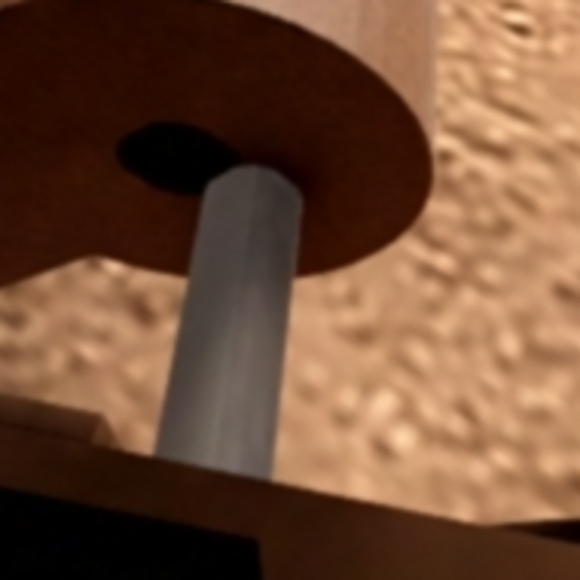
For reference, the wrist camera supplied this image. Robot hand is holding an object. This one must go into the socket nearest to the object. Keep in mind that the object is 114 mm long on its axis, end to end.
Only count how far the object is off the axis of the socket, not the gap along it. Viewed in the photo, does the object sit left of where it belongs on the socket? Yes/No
No
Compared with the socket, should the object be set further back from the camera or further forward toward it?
Further forward
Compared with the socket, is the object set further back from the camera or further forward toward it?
Further back
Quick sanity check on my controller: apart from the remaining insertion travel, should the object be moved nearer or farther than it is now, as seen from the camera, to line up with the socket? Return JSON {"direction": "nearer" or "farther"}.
{"direction": "nearer"}
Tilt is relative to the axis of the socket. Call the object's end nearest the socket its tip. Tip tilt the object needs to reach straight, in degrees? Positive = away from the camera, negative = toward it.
-8°
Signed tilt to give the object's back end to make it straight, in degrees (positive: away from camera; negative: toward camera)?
+8°
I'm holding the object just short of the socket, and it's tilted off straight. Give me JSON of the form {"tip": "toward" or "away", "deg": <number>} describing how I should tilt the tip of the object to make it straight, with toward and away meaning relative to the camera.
{"tip": "toward", "deg": 8}
